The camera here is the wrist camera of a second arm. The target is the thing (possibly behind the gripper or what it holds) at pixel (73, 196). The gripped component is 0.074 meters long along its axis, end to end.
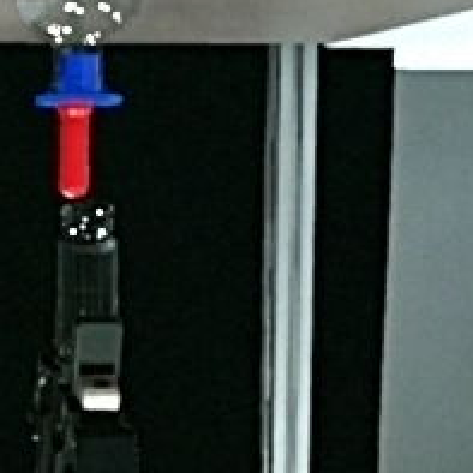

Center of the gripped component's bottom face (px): (87, 207)
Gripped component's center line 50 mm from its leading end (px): (87, 307)
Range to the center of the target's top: 50.9 cm
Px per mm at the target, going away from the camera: 0.1
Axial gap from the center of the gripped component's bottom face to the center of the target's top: 4.7 mm
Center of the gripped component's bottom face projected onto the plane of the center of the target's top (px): (87, 196)
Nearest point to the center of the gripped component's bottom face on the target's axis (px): (73, 206)
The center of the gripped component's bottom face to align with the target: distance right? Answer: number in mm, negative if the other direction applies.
-6.1
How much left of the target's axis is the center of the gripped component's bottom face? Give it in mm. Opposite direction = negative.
-6.1
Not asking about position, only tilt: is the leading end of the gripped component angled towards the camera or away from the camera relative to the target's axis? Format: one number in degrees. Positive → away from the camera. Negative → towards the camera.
-17
